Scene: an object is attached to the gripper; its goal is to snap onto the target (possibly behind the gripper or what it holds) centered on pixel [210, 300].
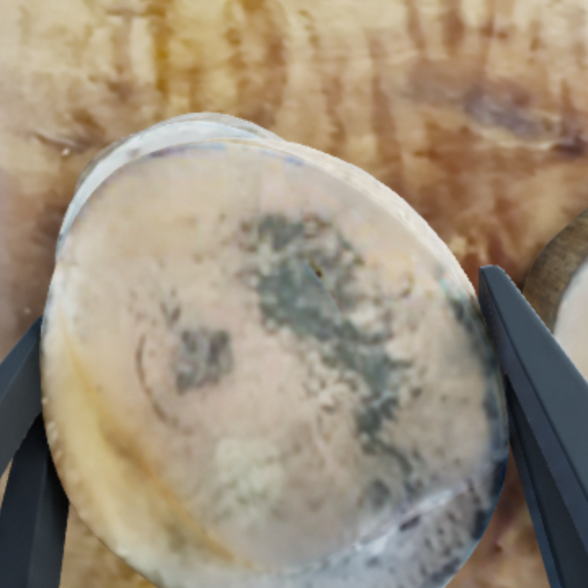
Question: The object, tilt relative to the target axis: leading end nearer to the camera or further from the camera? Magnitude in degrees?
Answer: Further, 1°

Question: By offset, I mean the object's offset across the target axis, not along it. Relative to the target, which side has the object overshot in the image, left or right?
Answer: Right

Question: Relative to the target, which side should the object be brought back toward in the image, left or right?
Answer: Left

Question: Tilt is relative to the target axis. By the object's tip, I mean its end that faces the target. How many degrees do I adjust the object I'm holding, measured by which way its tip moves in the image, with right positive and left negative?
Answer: -5°

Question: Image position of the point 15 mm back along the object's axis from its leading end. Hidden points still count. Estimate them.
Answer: x=272, y=352

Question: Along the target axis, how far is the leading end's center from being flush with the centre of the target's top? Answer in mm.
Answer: 8.7 mm

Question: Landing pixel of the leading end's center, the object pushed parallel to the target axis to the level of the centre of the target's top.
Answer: x=285, y=310
